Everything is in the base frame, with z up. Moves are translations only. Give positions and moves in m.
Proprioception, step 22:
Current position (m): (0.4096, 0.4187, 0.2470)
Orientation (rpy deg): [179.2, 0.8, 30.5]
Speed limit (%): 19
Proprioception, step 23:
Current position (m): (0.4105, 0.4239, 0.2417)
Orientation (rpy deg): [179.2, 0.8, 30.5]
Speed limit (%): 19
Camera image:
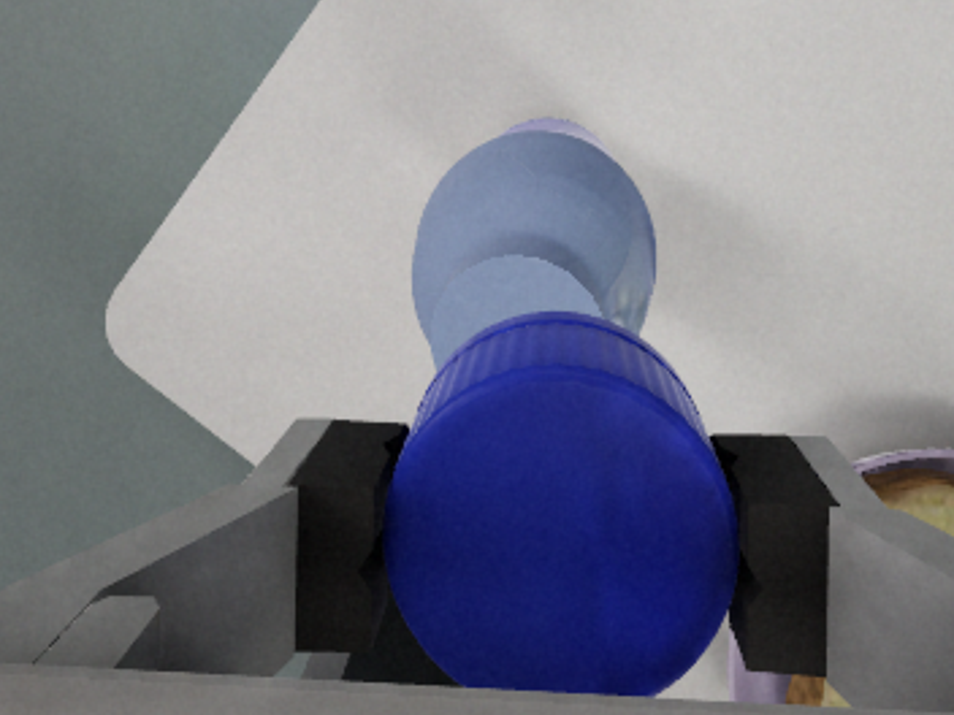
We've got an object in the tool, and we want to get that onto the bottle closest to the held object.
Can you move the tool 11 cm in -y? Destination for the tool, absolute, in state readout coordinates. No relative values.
(0.4105, 0.3139, 0.2417)
